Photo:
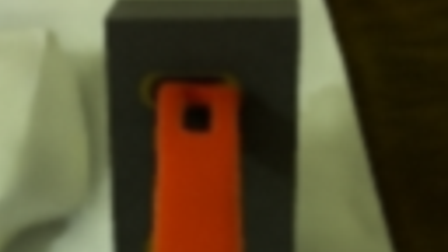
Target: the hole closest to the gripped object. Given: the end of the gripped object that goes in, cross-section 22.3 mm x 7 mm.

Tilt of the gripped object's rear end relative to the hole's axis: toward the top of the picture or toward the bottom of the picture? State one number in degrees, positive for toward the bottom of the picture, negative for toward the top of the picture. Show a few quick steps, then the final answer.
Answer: Leading end at [199, 92]
50 mm back along its center line: [197, 175]
If it were straight, that would be at [188, 141]
The difference has a component of 34.6 px toward the bottom of the picture
At about 4.0 px/mm, that's 34.6 / 4.0 = 8.6 mm
Its rear end leans asin(8.6 / 50) = 10° that way, so its leading end points toward the top of the picture
So: 10
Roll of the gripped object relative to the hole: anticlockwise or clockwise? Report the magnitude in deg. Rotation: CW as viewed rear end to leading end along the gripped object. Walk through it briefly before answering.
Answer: Across its leading end, its midline runs from [160, 90] to [238, 94]
Matched to the hole, that would run from [160, 93] to [238, 92]
So it's rolled about 4° clockwise
So: 4° clockwise
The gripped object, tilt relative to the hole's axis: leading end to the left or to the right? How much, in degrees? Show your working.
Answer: Leading end at [199, 92]
50 mm back along its center line: [197, 175]
If it were straight, that would be at [188, 141]
The difference has a component of 9.6 px to the right
At about 4.04 px/mm, that's 9.6 / 4.04 = 2.4 mm
Its rear end leans asin(2.4 / 50) = 3° that way, so its leading end points to the left
So: 3° left
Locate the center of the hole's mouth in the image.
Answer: [190, 91]
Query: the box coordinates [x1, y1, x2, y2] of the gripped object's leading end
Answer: [160, 81, 238, 103]
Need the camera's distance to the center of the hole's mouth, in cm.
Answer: 40.5 cm
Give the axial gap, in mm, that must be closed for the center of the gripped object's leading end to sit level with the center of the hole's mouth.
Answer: Can't tell exactly from nearly end-on: probably 0 to 11 mm. A look from the side would help.
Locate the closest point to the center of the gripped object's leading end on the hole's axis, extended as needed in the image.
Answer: [189, 94]
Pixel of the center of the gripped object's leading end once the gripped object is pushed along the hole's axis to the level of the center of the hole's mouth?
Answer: [199, 89]
